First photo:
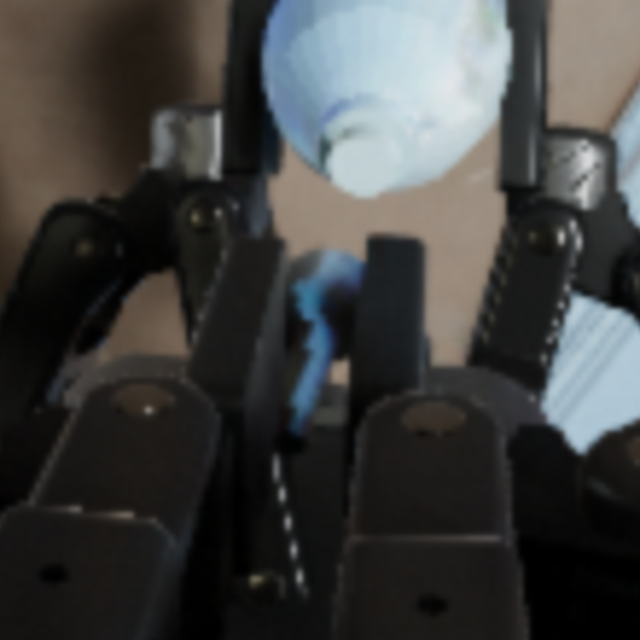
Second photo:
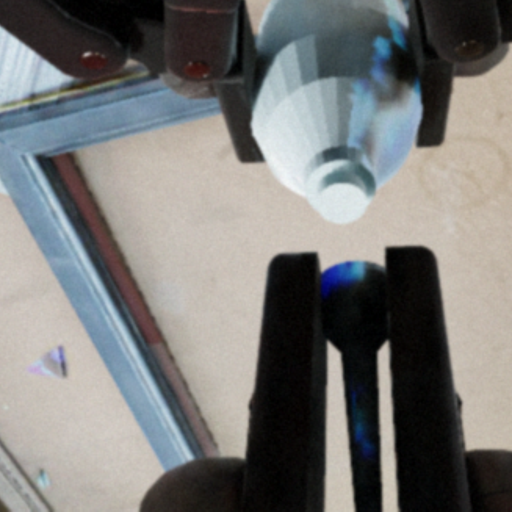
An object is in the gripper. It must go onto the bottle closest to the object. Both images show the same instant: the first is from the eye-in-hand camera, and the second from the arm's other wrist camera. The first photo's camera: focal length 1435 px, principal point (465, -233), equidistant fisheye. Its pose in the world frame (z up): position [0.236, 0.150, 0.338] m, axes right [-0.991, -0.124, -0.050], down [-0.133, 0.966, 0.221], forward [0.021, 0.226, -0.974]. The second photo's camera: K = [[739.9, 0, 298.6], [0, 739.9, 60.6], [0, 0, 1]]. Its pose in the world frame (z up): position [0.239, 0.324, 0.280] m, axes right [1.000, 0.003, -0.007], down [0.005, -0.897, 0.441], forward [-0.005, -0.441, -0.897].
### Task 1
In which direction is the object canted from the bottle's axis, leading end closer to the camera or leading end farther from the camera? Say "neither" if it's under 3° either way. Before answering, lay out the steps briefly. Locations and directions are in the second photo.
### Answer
Leading end at (355, 291)
20 mm back along its center line: (364, 424)
If it were straight, that would be at (365, 410)
The difference has a component of 15.2 px farther from the camera
At about 5.64 px/mm, that's 15.2 / 5.64 = 2.7 mm
Its back end leans asin(2.7 / 20) = 8° that way, so its leading end points closer to the camera
=> Closer

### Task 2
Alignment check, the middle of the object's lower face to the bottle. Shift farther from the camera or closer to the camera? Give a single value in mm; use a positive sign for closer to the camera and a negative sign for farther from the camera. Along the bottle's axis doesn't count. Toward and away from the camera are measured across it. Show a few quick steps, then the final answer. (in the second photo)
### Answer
The second photo: leading end at (355, 291), bottle at (341, 203)
The first photo: leading end at (327, 299), bottle at (362, 167)
Let g be the gap along the axis, d the offset away from the second photo's camera, and s the offset to the right in the second photo
s ≈ 1.0 mm
In the second photo it looks 12.5 mm out along the axis: 0.6 g + 0.8 d - 0.01 s = 12.5
In the first photo it looks 16.1 mm out along the axis: 0.49 g - 0.85 d + 0.18 s = 16.1
Solving: g = 25.9 mm, d = -3.8 mm
=> -3.8
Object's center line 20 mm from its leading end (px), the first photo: (303, 382)
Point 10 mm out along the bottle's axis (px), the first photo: (352, 205)
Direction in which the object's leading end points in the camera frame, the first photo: [0.03, -0.09, 1.00]
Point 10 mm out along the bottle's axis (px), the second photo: (344, 240)
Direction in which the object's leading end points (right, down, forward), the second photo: [0.01, -0.56, 0.83]
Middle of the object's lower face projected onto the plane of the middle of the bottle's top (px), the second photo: (346, 185)
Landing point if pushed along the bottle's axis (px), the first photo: (354, 191)
